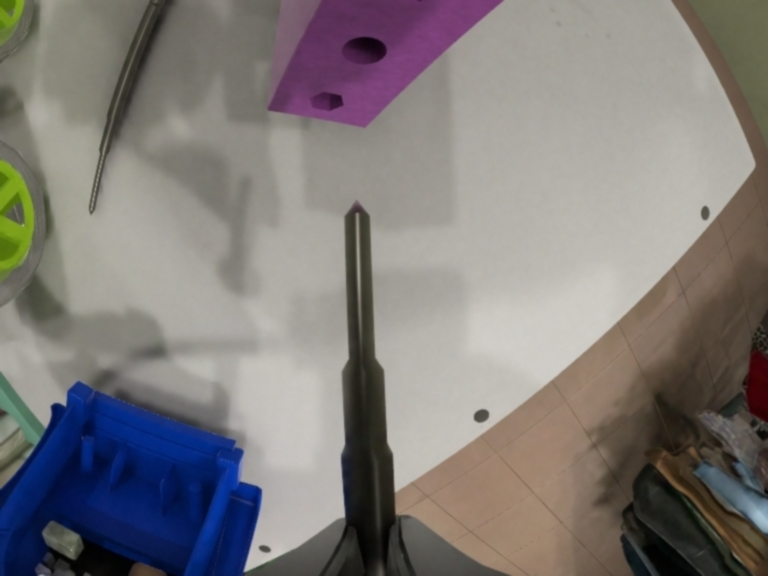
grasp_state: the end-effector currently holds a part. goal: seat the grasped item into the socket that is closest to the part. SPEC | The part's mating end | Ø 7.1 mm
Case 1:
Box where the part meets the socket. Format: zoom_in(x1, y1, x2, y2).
zoom_in(220, 0, 660, 440)
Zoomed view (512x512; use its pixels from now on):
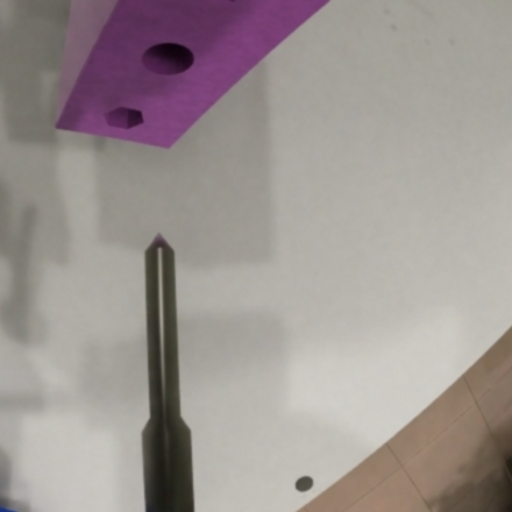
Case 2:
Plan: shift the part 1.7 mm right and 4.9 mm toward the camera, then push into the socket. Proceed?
Yes. It's already straight, so go ahead.
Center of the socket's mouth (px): (167, 59)
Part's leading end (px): (158, 232)
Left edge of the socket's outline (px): (141, 60)
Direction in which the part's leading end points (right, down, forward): [-0.04, -0.99, 0.10]
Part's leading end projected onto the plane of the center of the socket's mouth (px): (157, 77)
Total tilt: 1°
